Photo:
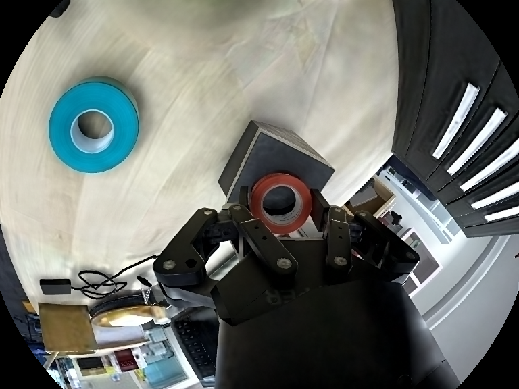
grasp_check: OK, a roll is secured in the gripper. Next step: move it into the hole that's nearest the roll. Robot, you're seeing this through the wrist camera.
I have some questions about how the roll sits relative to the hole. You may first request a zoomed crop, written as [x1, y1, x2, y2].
[230, 140, 330, 240]
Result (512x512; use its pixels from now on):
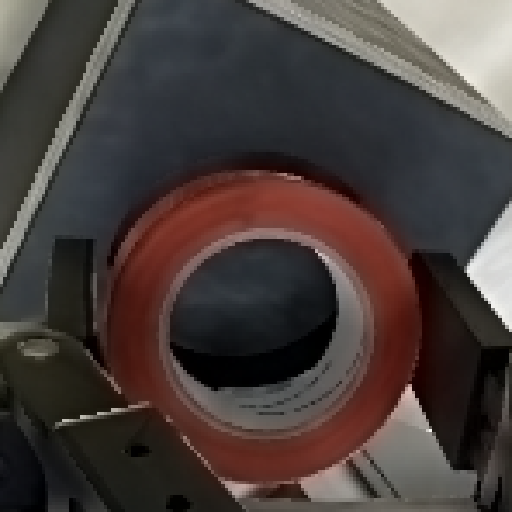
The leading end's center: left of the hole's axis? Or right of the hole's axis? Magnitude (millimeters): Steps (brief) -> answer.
Leading end at (250, 310), hole at (246, 276)
Gap along the axis ≈ 13.9 mm
Pushed straight in, it lands at (240, 273)
Its miss has a component of 4.2 px left
Scale that way ≈ 5.13 px/mm
Offset = 4.2 / 5.13 = 0.8 mm
Final answer: Left, 0.8 mm
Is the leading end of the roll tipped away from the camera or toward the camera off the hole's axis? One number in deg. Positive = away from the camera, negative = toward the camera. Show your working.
If it were straight, the roll would be seen about 33° from end-on
It's seen about 14° from end-on
Its back end leans 33 - 14 = 19° toward the camera, so its leading end points away from the camera
Final answer: 19
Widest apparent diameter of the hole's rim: 275 px
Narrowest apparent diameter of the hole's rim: 235 px
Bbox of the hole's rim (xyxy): [107, 151, 380, 388]
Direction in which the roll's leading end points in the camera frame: [-0.05, -0.17, 0.98]
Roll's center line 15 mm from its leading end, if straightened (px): (261, 357)
